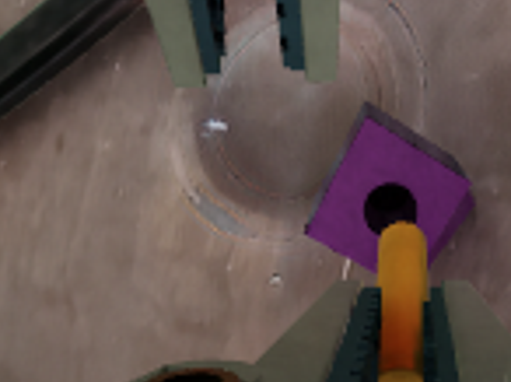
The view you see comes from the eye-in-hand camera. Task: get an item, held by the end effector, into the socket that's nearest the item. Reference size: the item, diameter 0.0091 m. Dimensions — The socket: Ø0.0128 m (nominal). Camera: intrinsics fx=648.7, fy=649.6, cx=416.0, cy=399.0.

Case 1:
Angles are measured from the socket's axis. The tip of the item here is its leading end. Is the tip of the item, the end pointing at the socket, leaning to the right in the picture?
Yes
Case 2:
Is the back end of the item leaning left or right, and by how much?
Left, 4°
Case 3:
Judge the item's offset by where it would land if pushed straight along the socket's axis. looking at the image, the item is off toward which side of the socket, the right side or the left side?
the right side
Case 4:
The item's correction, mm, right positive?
-1 mm
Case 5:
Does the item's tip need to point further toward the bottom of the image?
Yes
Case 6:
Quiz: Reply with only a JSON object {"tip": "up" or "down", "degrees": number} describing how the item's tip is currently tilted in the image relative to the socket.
{"tip": "up", "degrees": 15}
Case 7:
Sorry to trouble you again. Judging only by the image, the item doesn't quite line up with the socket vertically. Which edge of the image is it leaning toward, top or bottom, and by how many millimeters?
Top, 2 mm
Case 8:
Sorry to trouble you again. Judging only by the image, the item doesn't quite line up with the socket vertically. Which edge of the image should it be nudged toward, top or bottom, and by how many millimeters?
Bottom, 2 mm
